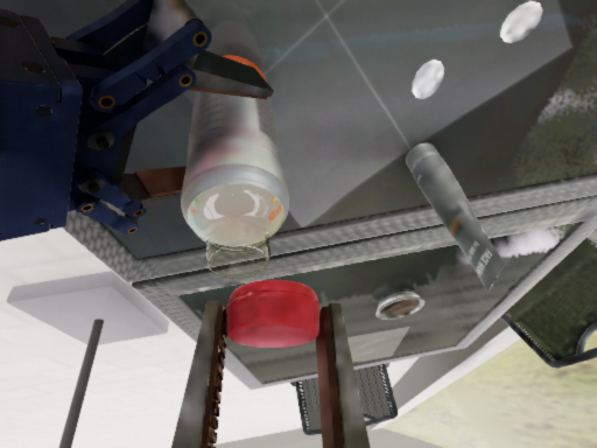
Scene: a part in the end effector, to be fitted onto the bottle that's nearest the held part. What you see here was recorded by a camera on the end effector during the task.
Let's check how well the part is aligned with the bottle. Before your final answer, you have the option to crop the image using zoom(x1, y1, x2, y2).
zoom(180, 190, 390, 400)
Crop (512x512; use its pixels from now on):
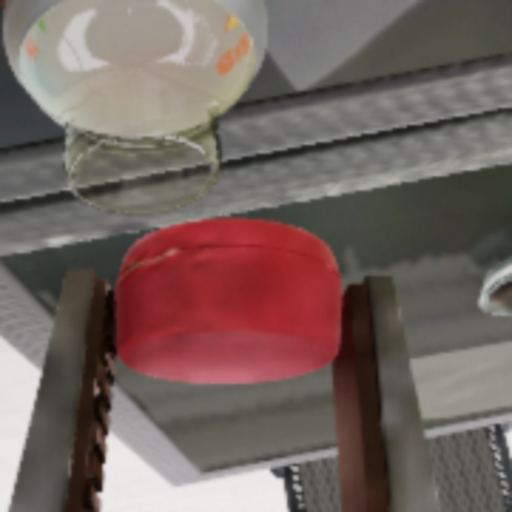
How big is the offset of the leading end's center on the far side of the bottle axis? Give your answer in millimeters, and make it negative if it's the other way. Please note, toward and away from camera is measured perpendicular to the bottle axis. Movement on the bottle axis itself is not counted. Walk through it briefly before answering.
Leading end at [230, 257], bottle at [144, 177]
Gap along the axis ≈ 21.3 mm
Pushed straight on, it lands at [219, 159]
Its miss has a component of 10.9 px to the near side
Scale that way ≈ 2.78 px/mm
Offset = 10.9 / 2.78 = 3.9 mm
Final answer: -3.9
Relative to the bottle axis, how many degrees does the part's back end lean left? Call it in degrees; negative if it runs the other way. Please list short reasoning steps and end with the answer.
Leading end at [230, 257]
10 mm back along its center line: [229, 313]
If it were straight, that would be at [236, 310]
The difference has a component of 6.7 px left
At about 5.83 px/mm, that's 6.7 / 5.83 = 1.1 mm
Its back end leans asin(1.1 / 10) = 6° that way, so its leading end points right
Final answer: +6
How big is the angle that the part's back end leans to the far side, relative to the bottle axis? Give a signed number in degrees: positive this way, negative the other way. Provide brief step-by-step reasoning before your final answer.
Leading end at [230, 257]
10 mm back along its center line: [229, 313]
If it were straight, that would be at [236, 310]
The difference has a component of 2.1 px to the far side
At about 2.33 px/mm, that's 2.1 / 2.33 = 0.9 mm
Its back end leans asin(0.9 / 10) = 5° that way, so its leading end points to the near side
Final answer: +5
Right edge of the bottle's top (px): [219, 170]
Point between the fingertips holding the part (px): [230, 300]
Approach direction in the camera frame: [-0.15, -0.77, 0.63]
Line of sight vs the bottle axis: 57°
